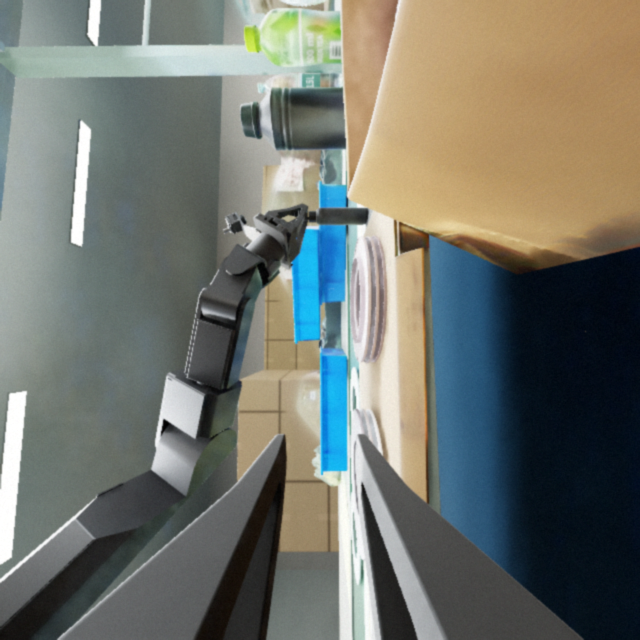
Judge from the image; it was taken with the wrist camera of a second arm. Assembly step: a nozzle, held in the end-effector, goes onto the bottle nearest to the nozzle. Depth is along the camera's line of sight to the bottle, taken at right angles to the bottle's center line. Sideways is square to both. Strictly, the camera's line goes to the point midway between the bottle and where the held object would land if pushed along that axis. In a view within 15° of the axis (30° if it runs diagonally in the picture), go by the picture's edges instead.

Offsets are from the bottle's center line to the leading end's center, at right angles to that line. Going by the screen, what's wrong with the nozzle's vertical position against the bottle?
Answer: It's high

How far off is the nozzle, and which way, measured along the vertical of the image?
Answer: 6.3 mm toward the top
